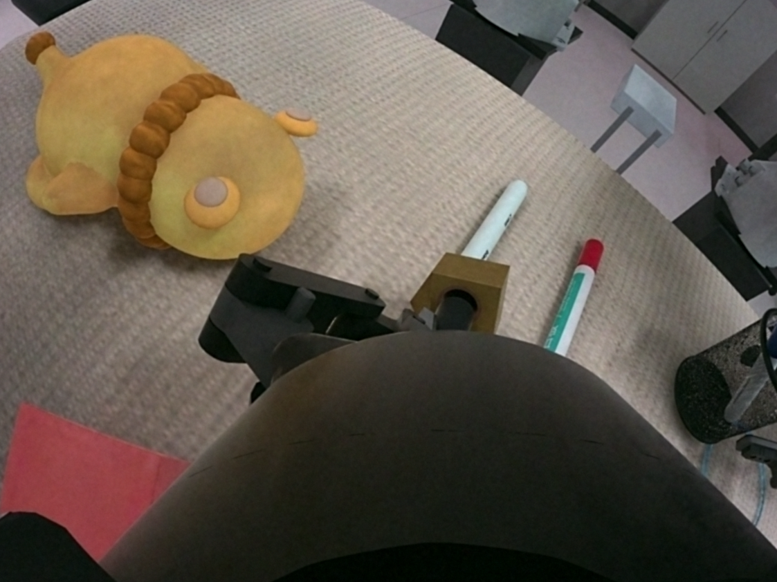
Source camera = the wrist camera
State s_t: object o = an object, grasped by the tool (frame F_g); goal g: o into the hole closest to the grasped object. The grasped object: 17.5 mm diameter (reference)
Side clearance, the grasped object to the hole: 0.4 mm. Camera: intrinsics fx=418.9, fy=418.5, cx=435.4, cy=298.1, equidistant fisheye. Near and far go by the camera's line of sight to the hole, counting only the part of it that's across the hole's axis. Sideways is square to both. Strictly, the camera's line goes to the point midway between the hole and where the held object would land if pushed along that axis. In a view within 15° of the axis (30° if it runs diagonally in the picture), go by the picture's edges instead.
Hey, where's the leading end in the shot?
(456, 311)
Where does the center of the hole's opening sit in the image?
(459, 305)
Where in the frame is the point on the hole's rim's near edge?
(466, 291)
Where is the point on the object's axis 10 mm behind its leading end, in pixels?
(451, 323)
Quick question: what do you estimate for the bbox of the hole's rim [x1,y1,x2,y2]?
[440, 289, 477, 321]
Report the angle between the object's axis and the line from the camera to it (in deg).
34.8°
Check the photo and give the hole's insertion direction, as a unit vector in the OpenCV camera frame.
[0.31, -0.50, 0.81]
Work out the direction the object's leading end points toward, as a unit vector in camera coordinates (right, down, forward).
[0.26, -0.50, 0.83]
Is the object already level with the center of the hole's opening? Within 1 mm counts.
no
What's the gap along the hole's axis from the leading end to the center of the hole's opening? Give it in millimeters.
5 mm
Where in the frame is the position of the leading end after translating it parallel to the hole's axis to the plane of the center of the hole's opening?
(459, 306)
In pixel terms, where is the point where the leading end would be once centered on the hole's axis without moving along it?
(456, 311)
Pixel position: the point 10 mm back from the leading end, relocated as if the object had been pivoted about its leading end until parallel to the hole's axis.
(450, 323)
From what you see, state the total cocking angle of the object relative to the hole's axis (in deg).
3.4°
